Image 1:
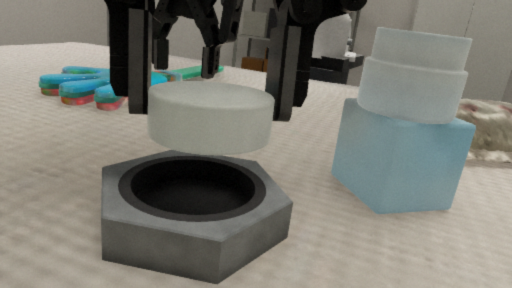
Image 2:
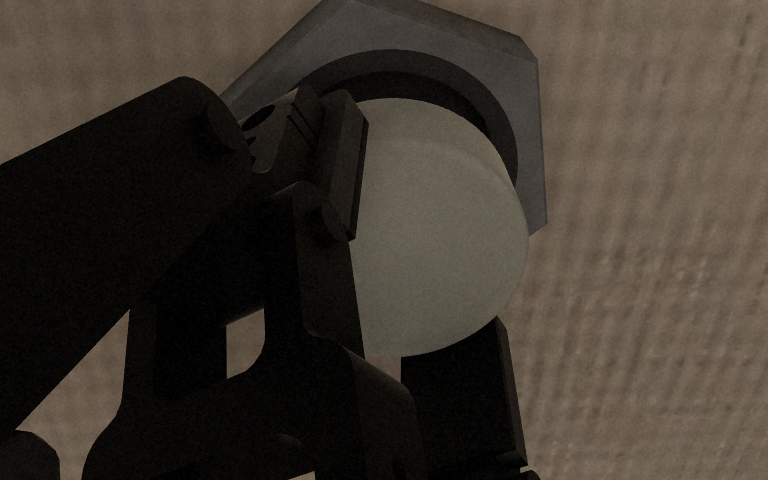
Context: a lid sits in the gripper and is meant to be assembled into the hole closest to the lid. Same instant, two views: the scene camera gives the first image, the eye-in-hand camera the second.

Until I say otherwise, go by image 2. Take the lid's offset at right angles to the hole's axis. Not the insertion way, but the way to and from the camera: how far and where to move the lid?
5.0 mm farther from the camera
